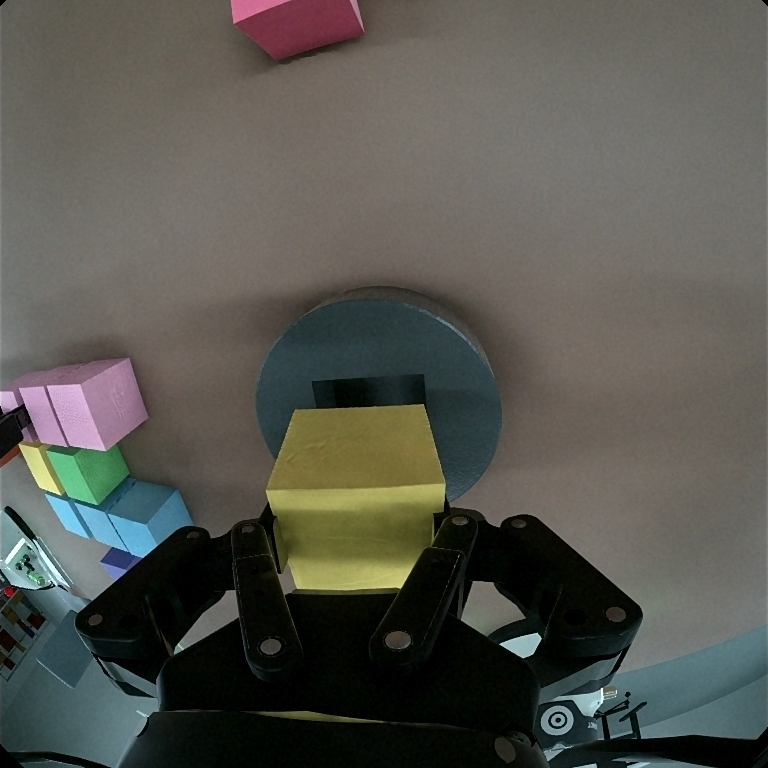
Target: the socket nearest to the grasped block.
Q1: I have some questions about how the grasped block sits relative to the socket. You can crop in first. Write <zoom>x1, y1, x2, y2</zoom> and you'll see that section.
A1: <zoom>210, 290, 510, 590</zoom>
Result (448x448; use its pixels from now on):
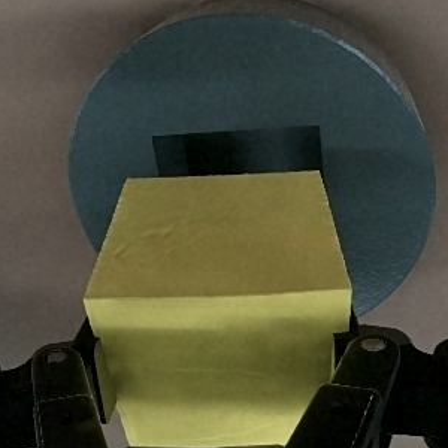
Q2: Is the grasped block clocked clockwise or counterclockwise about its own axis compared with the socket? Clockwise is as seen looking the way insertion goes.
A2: clockwise
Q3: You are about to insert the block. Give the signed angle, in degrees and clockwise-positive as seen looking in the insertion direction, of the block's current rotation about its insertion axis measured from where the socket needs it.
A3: +5°
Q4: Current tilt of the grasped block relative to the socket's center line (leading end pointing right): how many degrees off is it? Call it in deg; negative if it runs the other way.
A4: -9
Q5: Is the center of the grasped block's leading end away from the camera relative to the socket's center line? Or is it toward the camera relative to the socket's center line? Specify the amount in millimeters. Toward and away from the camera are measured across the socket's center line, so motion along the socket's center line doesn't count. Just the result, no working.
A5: 0 mm
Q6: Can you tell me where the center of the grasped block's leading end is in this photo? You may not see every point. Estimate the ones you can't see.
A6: (227, 251)
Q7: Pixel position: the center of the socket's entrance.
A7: (243, 204)
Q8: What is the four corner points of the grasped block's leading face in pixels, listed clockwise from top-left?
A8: (125, 177), (320, 169), (317, 311), (151, 317)
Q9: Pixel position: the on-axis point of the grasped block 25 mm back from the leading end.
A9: (226, 298)
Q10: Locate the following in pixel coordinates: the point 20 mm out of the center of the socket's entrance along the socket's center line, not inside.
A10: (234, 232)
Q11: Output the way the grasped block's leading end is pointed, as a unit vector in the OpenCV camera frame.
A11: [-0.03, -0.42, 0.91]
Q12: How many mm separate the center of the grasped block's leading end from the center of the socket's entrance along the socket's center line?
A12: 32 mm
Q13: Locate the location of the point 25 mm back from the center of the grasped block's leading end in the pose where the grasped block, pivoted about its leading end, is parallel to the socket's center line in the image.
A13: (213, 297)
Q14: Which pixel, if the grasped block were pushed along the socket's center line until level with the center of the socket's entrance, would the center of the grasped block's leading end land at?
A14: (243, 204)
